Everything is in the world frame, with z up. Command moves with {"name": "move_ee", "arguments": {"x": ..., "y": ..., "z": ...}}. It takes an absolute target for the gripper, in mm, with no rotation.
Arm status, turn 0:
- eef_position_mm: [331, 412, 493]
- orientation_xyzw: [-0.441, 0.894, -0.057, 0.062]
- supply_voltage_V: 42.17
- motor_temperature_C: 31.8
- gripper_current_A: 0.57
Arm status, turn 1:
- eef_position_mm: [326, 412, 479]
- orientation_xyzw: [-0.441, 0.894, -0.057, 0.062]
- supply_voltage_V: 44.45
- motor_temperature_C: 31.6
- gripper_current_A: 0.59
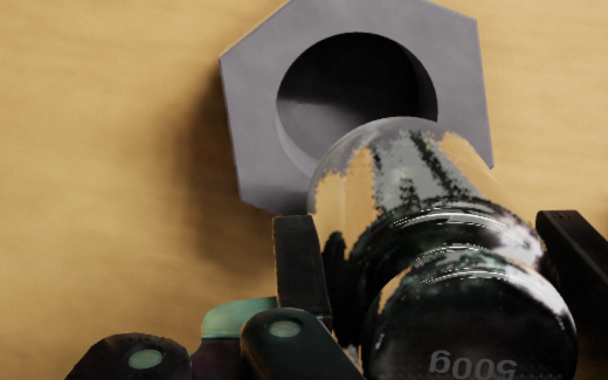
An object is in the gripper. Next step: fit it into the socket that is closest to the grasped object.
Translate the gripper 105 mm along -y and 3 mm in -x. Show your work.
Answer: Now at [326, 412, 479]
Move by [-3, -105, 0]
x: 326 - 3 = 323
y: 412 - 105 = 307
z: 479 + 0 = 479
So: {"name": "move_ee", "arguments": {"x": 323, "y": 307, "z": 479}}
